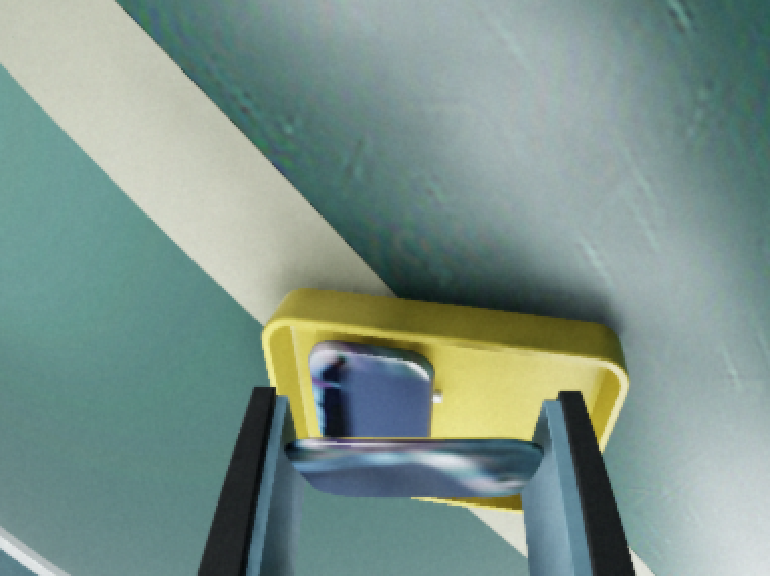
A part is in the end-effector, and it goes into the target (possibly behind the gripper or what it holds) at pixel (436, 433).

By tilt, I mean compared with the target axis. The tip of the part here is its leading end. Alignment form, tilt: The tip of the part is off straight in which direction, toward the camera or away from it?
The tip is off straight by 19° toward the camera.
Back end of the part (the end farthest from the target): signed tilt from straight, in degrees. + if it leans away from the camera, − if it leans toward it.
19°
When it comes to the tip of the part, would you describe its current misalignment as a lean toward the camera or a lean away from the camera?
Toward
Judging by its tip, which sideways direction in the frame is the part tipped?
Left
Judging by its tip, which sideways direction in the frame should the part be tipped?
Right
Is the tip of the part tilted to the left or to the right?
The tip is tilted to the left.
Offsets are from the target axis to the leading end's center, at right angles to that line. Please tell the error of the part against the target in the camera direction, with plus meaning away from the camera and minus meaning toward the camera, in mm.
-32.5 mm
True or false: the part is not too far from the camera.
True
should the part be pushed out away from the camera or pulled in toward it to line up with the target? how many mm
pushed out away from the camera, 32.5 mm
